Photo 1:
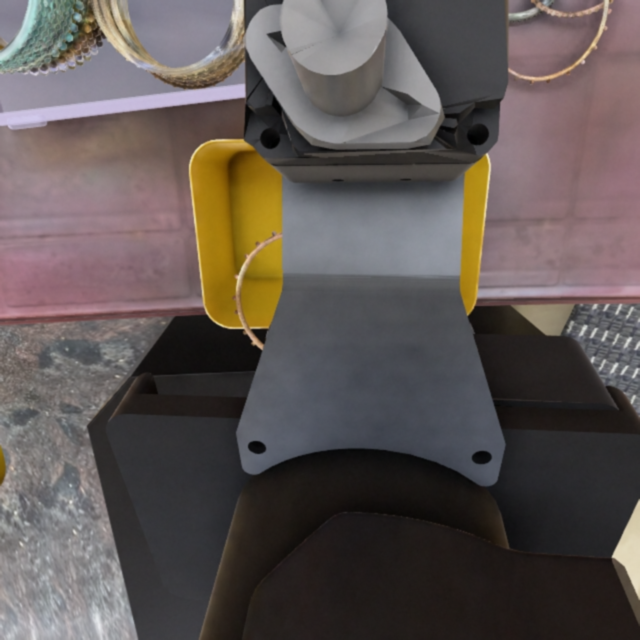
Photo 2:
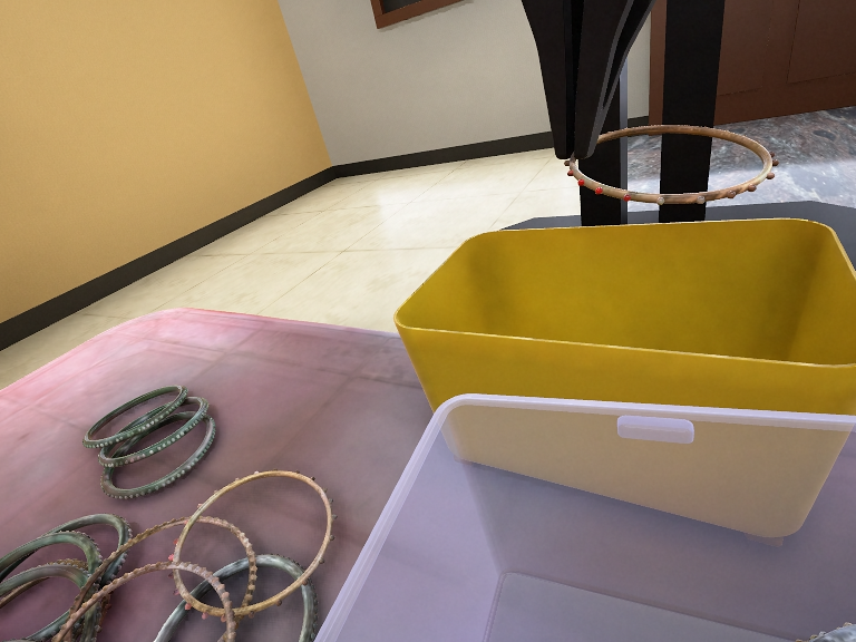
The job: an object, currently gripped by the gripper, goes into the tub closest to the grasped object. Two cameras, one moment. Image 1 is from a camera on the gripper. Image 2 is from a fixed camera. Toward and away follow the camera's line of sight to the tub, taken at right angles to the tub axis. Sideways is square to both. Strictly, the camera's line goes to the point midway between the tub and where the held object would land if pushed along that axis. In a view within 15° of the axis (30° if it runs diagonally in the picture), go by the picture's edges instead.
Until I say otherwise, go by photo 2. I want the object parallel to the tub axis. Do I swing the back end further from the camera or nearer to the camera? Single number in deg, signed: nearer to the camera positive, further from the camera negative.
-8

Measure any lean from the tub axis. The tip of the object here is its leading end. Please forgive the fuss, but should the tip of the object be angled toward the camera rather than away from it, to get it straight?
Yes

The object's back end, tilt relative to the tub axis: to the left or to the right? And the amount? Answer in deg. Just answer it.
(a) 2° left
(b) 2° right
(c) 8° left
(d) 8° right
d

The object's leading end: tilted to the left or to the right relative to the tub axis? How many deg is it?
left, 8°

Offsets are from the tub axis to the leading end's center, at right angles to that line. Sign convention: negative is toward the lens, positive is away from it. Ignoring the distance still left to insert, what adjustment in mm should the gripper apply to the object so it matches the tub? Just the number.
-16

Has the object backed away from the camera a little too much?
Yes
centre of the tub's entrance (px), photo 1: [340, 239]
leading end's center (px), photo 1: [304, 299]
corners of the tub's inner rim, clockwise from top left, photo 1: [190, 143], [490, 140], [471, 322], [207, 326]
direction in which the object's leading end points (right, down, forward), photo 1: [0.13, -0.24, 0.96]
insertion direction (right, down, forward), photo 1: [-0.02, -0.35, 0.94]
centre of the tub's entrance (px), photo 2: [599, 274]
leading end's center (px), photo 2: [662, 163]
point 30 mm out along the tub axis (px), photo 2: [595, 184]
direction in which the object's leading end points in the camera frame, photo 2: [0.14, 0.75, 0.64]
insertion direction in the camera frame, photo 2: [0.23, 0.84, 0.49]
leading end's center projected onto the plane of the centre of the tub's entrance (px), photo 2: [658, 250]
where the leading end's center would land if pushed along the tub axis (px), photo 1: [304, 279]
